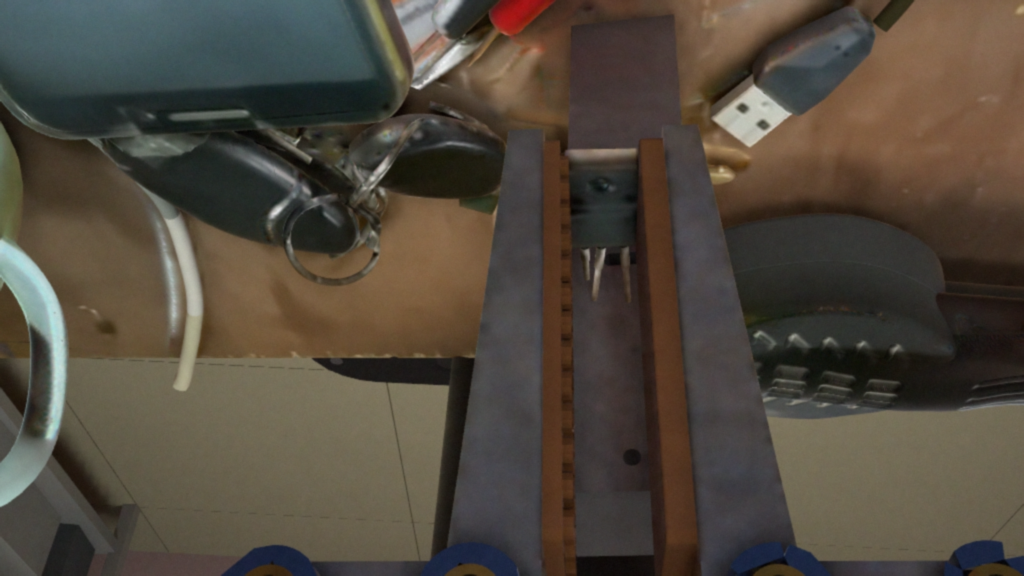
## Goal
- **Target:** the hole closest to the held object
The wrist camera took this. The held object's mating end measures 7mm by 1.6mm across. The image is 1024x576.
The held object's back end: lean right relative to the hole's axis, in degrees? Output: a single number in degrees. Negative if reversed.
1
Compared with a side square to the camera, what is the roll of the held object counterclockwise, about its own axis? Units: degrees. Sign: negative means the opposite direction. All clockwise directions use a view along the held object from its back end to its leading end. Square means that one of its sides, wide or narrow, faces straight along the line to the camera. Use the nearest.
-6
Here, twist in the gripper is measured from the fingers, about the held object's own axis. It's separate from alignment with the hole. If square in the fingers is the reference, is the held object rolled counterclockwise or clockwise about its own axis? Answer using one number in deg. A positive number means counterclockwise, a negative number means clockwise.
-3
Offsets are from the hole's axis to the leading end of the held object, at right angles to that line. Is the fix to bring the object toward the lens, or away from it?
Away from the lens, 9.2 mm.
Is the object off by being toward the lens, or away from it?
Toward the lens, 9.2 mm.
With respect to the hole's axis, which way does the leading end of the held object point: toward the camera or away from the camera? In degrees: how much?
away, 2°
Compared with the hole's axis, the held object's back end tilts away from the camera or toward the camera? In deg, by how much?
toward, 2°
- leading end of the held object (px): (611, 300)
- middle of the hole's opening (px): (628, 258)
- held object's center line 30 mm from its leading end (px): (594, 168)
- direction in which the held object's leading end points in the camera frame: [0.15, 0.58, 0.80]
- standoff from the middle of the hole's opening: 1.8 mm
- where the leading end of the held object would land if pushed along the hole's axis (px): (612, 307)
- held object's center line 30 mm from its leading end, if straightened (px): (588, 163)
